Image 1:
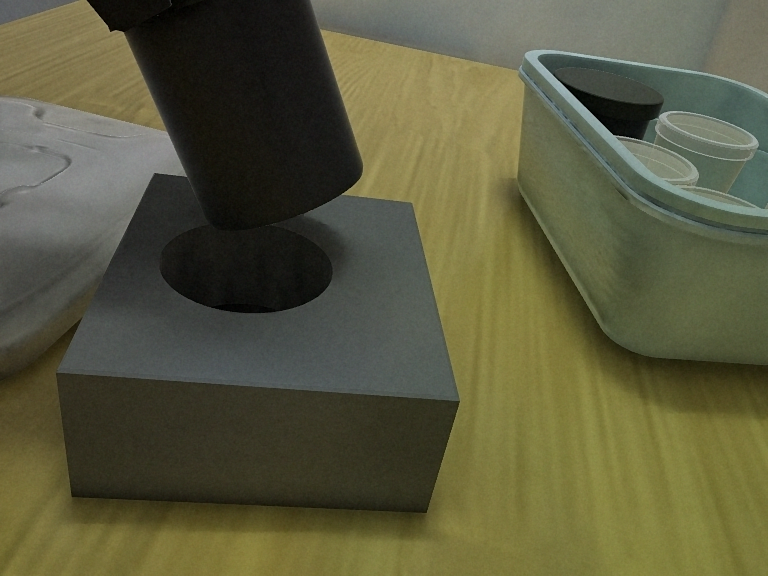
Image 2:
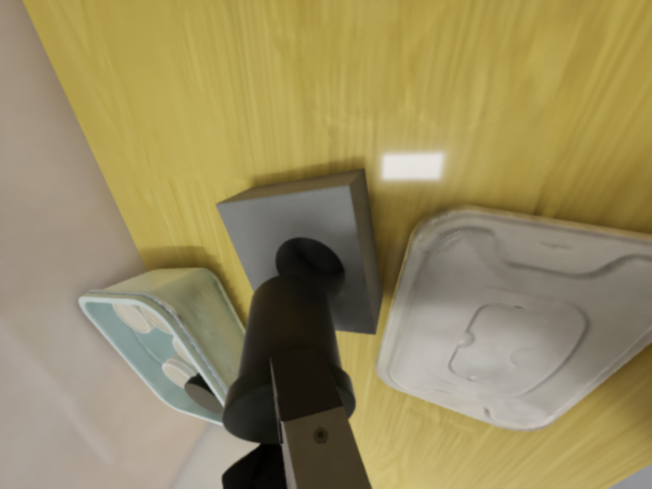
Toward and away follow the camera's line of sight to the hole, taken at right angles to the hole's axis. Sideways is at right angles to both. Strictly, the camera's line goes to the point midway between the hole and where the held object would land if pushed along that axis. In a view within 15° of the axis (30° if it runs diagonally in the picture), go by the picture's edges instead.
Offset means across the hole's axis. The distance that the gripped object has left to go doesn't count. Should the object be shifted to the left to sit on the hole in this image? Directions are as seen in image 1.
Yes
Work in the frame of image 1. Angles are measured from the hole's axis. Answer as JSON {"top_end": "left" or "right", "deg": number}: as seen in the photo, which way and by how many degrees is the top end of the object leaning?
{"top_end": "left", "deg": 25}
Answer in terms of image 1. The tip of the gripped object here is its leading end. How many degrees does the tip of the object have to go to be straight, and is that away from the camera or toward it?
10°, away from the camera
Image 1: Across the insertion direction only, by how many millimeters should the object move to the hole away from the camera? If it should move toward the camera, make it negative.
-14 mm
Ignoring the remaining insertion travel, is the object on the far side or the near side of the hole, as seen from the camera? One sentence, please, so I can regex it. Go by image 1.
It is on the far side.
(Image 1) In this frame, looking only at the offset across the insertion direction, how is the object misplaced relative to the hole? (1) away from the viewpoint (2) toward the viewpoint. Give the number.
1
